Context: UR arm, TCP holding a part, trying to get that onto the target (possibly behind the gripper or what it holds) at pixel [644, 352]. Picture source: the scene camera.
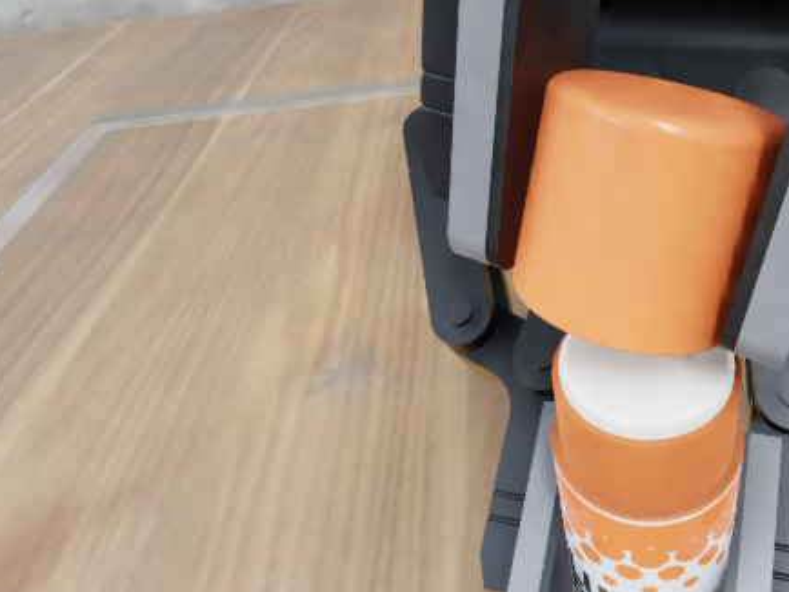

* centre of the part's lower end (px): x=622, y=294
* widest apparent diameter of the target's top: 175 px
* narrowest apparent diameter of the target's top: 131 px
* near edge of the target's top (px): x=648, y=426
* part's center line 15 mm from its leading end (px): x=650, y=179
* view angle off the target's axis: 42°
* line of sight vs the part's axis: 65°
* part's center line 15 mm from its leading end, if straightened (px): x=617, y=193
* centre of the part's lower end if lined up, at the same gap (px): x=643, y=299
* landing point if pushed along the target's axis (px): x=625, y=347

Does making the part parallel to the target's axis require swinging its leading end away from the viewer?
yes

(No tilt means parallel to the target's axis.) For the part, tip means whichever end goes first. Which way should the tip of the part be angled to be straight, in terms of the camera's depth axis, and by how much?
Away from the camera, 17°

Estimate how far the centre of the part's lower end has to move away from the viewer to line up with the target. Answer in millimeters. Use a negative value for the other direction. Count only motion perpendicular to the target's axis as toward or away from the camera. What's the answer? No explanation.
-1.0
